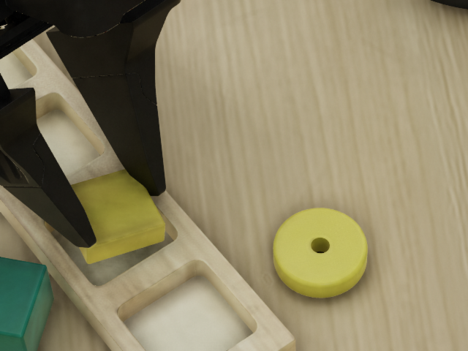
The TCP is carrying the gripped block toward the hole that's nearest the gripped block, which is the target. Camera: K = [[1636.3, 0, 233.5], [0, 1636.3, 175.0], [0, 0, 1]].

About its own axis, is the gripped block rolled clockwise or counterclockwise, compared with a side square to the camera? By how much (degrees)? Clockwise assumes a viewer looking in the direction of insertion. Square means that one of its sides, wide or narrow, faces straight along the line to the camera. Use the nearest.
counterclockwise, 23 deg

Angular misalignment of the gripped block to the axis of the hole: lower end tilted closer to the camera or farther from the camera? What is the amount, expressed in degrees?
closer, 5 deg

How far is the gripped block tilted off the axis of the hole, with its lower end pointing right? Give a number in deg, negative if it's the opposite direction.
-7

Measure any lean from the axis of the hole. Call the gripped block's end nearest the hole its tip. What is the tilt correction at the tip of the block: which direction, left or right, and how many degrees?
Right, 7°

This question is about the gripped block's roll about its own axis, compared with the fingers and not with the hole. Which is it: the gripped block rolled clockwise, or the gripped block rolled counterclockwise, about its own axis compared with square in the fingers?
clockwise

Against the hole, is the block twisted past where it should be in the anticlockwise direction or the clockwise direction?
clockwise

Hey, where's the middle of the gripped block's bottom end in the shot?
x=111, y=223

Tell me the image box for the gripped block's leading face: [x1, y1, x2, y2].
[57, 183, 165, 266]

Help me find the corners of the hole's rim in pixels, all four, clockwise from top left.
x=39, y=219, x=124, y=168, x=182, y=235, x=95, y=289

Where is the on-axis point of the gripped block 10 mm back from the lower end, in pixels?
x=111, y=207

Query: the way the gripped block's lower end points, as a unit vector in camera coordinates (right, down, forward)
[-0.07, 0.65, 0.75]

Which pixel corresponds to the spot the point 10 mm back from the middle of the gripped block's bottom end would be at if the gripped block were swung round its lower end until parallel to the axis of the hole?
x=108, y=209

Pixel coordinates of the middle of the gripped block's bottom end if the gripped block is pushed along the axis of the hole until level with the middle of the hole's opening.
x=111, y=228
